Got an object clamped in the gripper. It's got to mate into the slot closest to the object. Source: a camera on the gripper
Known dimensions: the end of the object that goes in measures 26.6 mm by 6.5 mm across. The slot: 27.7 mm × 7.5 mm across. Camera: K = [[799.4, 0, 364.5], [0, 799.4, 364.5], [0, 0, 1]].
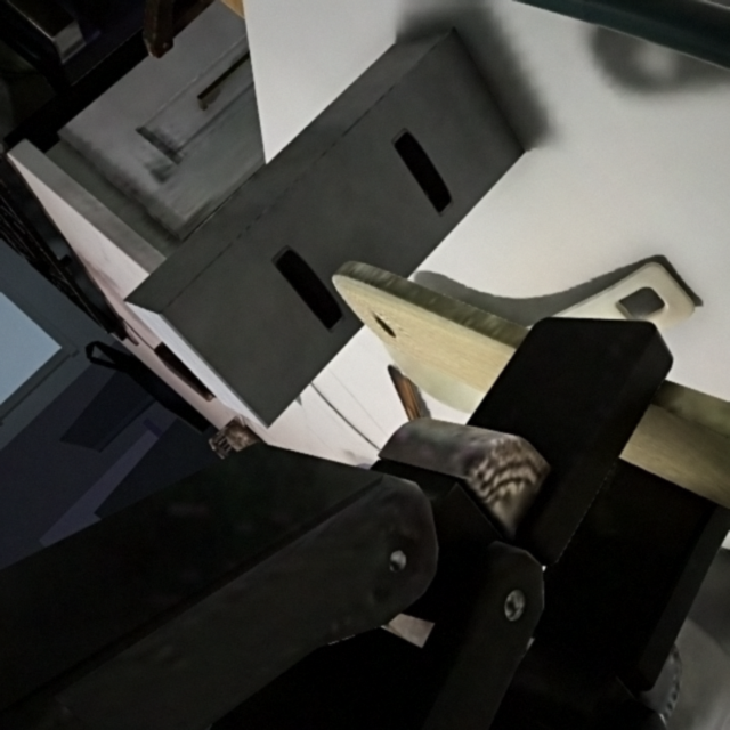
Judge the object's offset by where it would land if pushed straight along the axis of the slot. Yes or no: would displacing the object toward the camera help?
No
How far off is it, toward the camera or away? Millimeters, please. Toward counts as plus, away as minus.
+3 mm
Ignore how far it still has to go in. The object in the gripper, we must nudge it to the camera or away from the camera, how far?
Away from the camera, 3 mm.
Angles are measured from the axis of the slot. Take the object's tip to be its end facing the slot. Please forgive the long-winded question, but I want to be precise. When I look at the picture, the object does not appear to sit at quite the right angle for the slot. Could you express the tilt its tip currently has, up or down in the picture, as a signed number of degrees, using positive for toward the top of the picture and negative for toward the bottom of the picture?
+5.0°
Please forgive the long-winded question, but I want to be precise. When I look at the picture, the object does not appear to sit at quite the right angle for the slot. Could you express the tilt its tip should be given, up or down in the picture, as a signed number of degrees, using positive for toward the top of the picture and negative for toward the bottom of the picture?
-5.0°
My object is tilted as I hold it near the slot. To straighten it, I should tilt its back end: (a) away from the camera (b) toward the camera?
a
